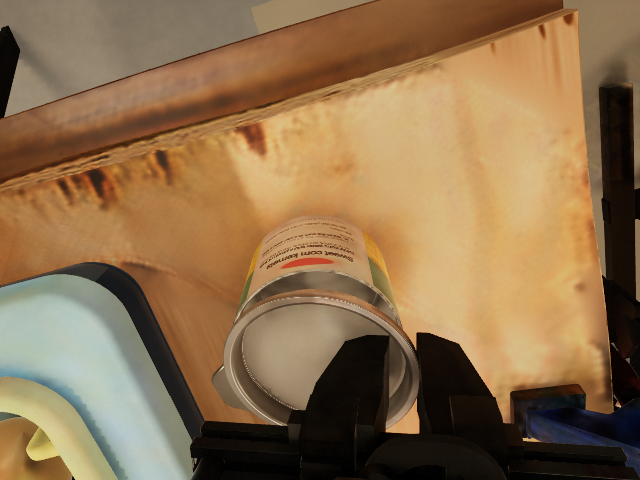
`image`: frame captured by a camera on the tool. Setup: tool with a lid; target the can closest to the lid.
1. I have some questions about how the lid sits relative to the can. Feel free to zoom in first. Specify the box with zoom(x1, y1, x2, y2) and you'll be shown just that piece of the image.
zoom(90, 120, 450, 480)
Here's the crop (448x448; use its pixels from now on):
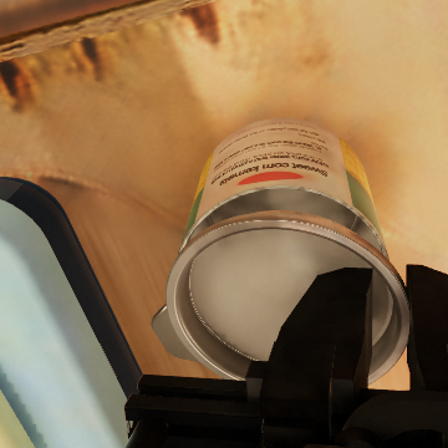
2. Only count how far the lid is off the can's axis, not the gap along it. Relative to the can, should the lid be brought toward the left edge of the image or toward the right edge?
It should be brought toward the left edge.
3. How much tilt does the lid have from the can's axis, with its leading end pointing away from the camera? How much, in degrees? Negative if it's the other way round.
-8.7
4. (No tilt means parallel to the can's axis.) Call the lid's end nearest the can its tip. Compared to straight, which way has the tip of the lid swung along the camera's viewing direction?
Toward the camera
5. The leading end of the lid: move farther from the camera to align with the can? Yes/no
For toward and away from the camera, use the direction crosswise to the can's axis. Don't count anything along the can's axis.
yes
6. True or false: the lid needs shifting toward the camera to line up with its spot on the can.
False
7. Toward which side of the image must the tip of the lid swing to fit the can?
Left
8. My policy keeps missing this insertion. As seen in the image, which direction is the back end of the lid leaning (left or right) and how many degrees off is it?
Left, 8.2 degrees
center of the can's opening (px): (283, 282)
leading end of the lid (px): (290, 293)
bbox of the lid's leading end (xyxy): [188, 209, 395, 365]
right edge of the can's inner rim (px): (387, 282)
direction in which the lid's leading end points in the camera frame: [0.14, -0.51, 0.85]
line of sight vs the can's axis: 33.9 deg
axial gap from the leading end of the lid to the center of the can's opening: 9.7 mm
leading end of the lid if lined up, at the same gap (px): (282, 303)
